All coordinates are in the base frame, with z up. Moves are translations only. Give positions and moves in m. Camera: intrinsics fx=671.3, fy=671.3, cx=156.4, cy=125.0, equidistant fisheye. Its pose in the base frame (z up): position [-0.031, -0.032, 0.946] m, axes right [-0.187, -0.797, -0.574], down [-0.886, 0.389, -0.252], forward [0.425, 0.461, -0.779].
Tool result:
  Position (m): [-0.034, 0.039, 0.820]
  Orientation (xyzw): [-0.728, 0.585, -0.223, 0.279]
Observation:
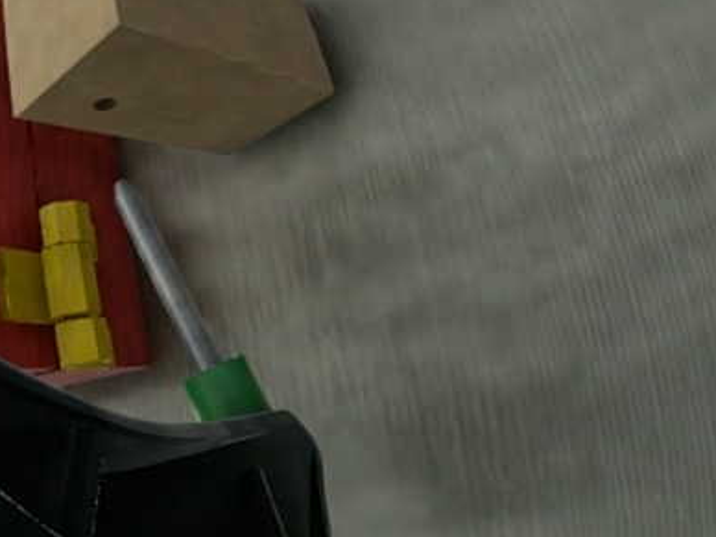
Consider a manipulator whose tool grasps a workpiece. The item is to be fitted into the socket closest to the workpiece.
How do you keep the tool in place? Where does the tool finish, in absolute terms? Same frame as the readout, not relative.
[-0.034, 0.039, 0.820]

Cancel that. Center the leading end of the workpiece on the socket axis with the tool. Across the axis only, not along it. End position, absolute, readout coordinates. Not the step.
[-0.034, 0.042, 0.816]
